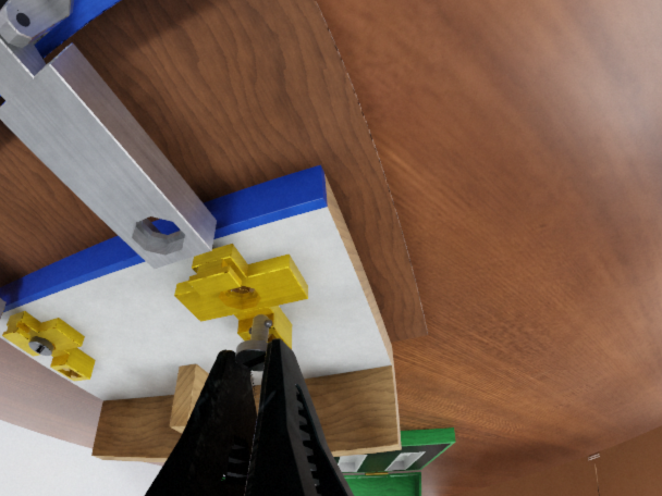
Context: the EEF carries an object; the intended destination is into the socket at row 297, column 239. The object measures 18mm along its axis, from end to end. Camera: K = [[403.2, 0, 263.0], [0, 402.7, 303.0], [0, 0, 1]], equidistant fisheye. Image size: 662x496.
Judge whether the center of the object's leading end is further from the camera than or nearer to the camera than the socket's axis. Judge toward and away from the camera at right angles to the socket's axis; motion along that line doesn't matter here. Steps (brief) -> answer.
Leading end at [261, 317], socket at [239, 297]
Gap along the axis ≈ 9.9 mm
Pushed straight in, it lands at [263, 294]
Its miss has a component of 4.9 px nearer to the camera
Scale that way ≈ 1.55 px/mm
Offset = 4.9 / 1.55 = 3.2 mm
Final answer: nearer

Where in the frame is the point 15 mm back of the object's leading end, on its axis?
[257, 352]

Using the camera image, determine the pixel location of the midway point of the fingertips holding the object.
[256, 352]

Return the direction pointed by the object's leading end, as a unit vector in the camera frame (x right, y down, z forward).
[0.09, -0.78, 0.62]
